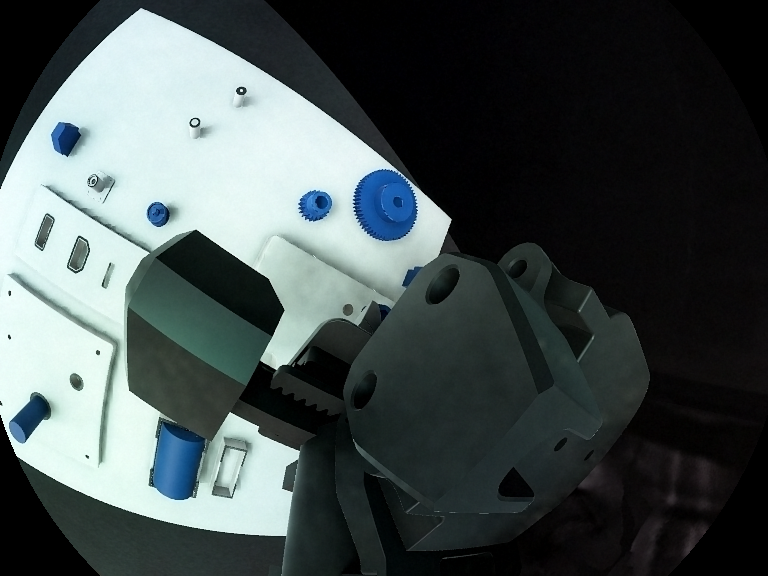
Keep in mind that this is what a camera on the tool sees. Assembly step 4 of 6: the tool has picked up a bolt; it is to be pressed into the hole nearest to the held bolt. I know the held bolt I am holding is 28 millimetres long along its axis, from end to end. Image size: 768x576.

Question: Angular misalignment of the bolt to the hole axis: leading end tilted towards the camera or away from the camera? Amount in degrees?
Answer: 13° away
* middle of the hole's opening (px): [348, 309]
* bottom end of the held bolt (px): [366, 311]
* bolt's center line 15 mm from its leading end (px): [374, 313]
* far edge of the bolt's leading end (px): [372, 313]
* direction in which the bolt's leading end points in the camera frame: [-0.39, 0.00, 0.92]
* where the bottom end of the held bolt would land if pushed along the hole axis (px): [349, 306]
